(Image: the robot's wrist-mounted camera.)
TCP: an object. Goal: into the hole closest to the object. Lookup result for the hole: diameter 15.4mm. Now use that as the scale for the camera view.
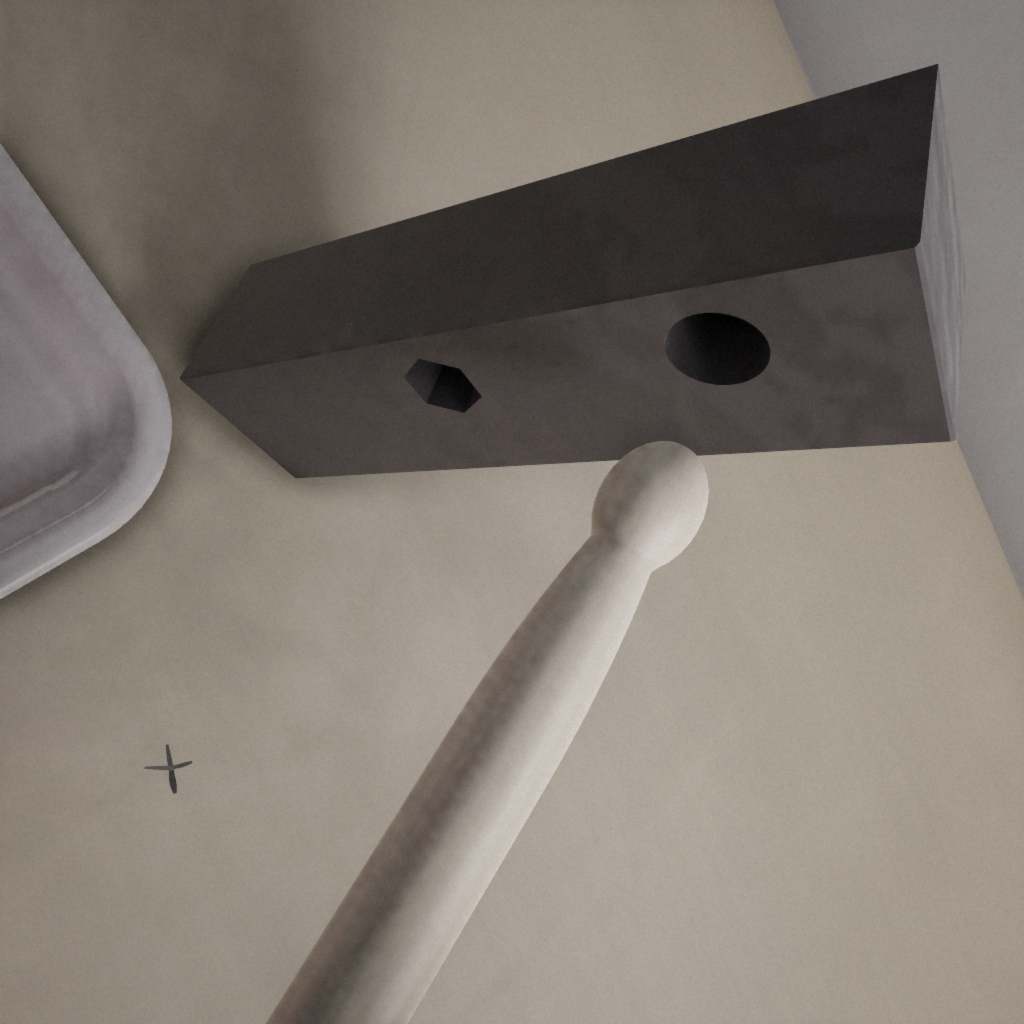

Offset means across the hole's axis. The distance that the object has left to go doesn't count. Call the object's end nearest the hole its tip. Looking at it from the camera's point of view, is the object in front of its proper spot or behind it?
behind
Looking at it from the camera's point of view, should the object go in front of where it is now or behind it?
front
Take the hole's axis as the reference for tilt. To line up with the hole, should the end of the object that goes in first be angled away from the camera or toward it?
away
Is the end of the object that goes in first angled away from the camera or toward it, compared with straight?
toward
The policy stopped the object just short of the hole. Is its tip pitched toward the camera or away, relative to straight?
Its tip is pitched toward the camera.
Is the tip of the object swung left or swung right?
It's swung right.
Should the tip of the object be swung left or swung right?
It should be swung left.
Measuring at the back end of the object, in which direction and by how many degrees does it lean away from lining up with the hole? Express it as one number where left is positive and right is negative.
+16°
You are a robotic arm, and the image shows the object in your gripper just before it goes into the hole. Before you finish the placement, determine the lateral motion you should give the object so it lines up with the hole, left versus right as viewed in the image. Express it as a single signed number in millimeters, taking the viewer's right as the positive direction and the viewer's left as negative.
+1.1 mm
